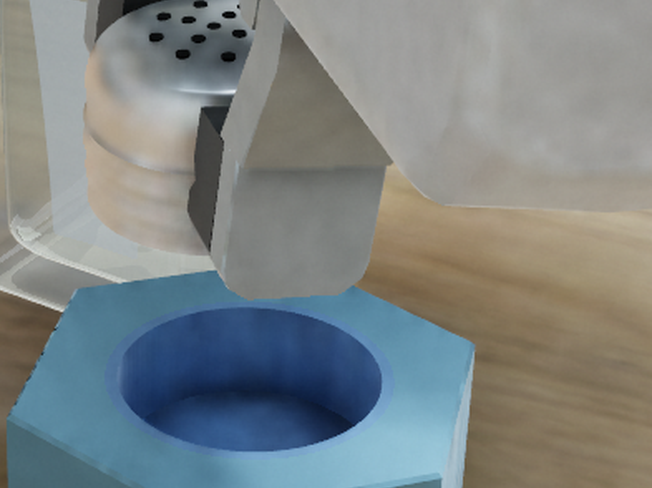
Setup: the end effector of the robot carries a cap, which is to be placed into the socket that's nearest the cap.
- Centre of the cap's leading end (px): (220, 186)
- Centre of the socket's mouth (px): (251, 376)
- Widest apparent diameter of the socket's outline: 264 px
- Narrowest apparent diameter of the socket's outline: 143 px
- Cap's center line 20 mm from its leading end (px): (214, 44)
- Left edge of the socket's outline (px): (117, 372)
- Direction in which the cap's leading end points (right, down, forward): [-0.07, 0.83, 0.55]
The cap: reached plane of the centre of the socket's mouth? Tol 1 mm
No
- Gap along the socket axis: 24.7 mm
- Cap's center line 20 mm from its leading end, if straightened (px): (224, 42)
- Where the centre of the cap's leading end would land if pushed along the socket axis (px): (215, 351)
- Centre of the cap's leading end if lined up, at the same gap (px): (257, 210)
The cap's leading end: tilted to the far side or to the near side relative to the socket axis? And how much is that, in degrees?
Far side, 2 degrees
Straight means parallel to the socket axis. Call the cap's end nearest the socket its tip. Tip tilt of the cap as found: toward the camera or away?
As found, the tip is tilted 2° away from the camera.
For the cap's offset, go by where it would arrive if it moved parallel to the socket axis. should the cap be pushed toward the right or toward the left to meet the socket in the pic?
toward the right
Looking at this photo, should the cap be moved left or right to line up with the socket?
It should be moved right.
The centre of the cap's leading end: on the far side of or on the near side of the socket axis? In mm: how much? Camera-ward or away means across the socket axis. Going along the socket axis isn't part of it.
Far side, 5.7 mm
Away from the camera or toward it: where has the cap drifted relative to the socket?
Away from it
